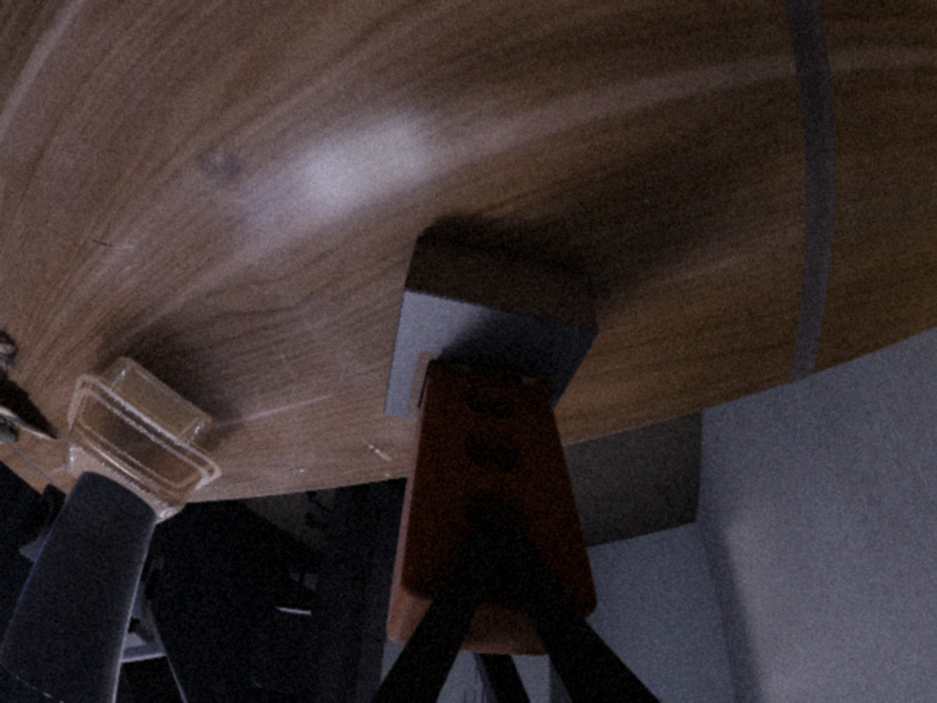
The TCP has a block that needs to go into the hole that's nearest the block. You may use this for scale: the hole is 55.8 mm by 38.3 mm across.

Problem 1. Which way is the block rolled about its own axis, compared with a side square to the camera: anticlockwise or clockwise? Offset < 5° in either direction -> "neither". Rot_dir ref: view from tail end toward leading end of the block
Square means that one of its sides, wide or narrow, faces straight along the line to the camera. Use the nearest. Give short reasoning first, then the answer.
Across its leading end, its midline runs from (425, 394) to (533, 417)
Square to the camera, that would run from (424, 407) to (537, 403)
So it's rolled about 17° clockwise
Answer: Clockwise
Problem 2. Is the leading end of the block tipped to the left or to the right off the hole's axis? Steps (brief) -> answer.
Leading end at (480, 406)
50 mm back along its center line: (483, 484)
If it were straight, that would be at (478, 502)
The difference has a component of 4.5 px to the right
At about 2.6 px/mm, that's 4.5 / 2.6 = 1.7 mm
Its tail end leans asin(1.7 / 50) = 2° that way, so its leading end points to the left
Answer: Left
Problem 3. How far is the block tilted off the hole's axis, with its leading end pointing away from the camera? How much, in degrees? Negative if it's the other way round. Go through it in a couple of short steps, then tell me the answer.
If it were straight, the block would be seen about 51° from end-on
It's seen about 36° from end-on
Its tail end leans 51 - 36 = 15° nearer to the camera, so its leading end points further from the camera
Answer: 15
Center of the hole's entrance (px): (479, 396)
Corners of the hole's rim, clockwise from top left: (429, 357), (548, 381), (522, 428), (416, 410)
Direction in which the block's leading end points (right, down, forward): [0.00, -0.49, 0.87]
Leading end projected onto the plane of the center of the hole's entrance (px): (480, 394)
